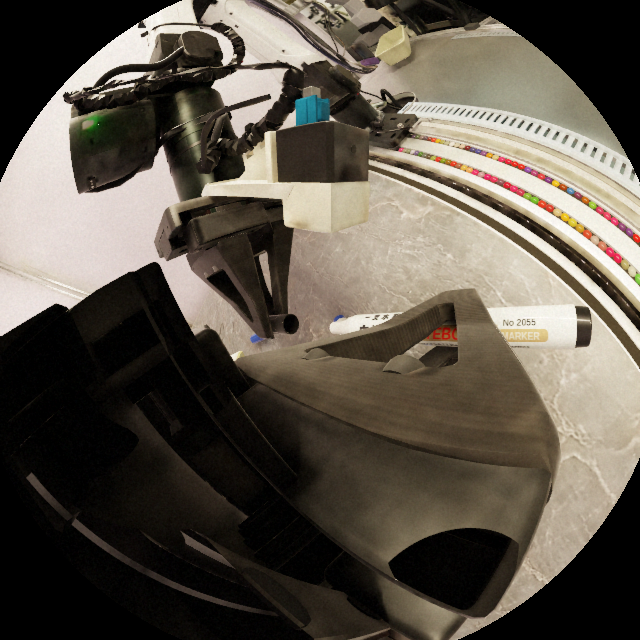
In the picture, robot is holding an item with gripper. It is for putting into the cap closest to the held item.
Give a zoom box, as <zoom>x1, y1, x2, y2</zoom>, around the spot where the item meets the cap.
<zoom>230, 280, 360, 410</zoom>
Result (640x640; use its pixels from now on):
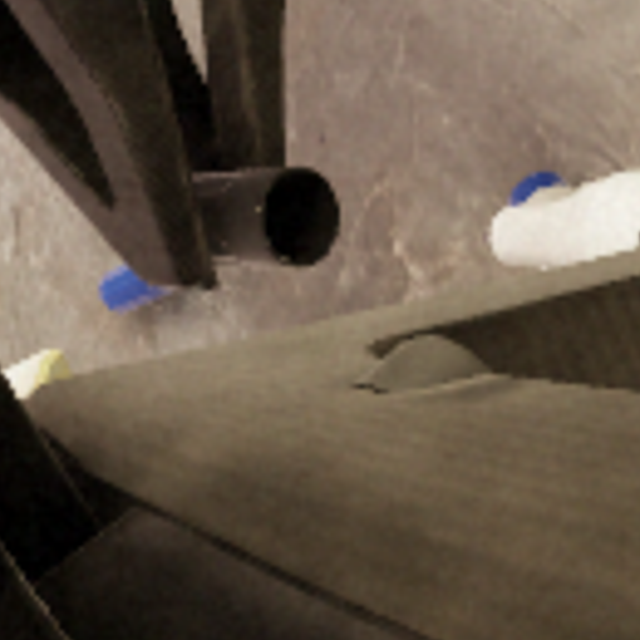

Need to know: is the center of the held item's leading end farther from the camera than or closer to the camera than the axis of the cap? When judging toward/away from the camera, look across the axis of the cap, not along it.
Farther

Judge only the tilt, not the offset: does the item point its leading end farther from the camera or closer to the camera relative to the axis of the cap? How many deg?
Farther, 7.4°

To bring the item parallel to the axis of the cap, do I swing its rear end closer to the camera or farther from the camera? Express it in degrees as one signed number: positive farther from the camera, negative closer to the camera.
7.4

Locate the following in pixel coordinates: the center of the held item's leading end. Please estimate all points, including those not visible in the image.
[485, 235]

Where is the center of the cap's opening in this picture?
[301, 217]

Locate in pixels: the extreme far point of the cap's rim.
[335, 217]

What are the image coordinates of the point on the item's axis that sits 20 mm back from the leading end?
[603, 236]

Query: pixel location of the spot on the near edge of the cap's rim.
[264, 217]

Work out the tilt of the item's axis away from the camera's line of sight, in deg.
39.0°

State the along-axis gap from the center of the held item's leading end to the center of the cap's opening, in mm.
32 mm

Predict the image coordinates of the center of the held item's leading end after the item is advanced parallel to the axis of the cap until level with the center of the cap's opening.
[317, 235]

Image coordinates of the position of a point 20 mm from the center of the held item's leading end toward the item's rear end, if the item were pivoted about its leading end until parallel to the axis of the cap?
[619, 235]
